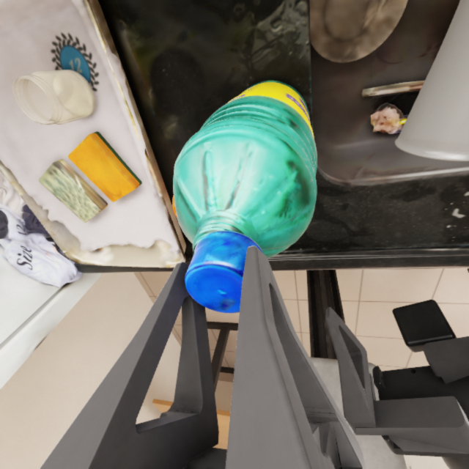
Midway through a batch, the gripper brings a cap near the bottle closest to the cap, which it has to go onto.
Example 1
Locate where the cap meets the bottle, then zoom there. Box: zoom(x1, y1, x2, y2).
zoom(180, 180, 310, 310)
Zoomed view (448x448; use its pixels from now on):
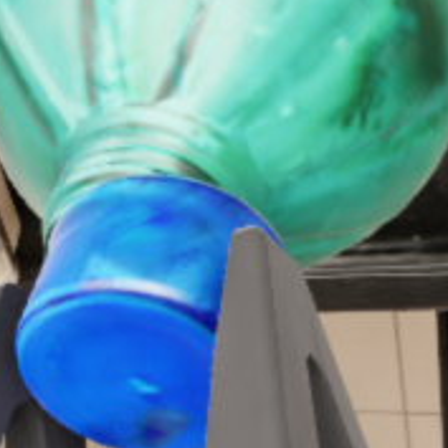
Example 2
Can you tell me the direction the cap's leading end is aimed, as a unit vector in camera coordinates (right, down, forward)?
[0.19, -0.59, 0.78]
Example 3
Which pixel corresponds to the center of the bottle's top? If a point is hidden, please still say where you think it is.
[129, 272]
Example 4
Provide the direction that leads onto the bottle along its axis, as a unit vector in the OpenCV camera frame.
[0.20, -0.59, 0.78]
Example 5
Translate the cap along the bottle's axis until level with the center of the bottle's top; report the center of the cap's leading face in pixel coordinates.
[174, 263]
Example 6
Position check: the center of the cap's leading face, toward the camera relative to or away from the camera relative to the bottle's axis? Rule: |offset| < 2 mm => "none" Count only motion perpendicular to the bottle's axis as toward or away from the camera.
toward
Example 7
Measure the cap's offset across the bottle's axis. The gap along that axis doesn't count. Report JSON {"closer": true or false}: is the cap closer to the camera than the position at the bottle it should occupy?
{"closer": true}
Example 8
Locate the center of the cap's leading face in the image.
[172, 271]
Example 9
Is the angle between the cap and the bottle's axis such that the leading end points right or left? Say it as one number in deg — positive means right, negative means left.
-1
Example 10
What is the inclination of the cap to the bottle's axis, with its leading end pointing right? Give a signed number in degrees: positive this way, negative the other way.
-1
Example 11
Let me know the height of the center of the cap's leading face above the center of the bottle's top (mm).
1.7 mm
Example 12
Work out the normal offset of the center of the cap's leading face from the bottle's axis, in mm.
7.4 mm
